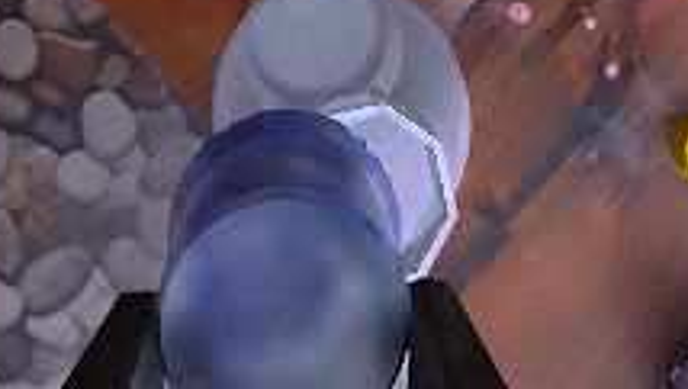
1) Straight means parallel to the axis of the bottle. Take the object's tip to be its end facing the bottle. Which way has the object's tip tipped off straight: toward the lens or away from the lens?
Toward the lens, by 9°.

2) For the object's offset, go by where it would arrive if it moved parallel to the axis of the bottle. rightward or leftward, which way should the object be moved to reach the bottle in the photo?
rightward

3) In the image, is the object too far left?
Yes

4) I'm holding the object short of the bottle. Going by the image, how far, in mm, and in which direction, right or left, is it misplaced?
13 mm, left
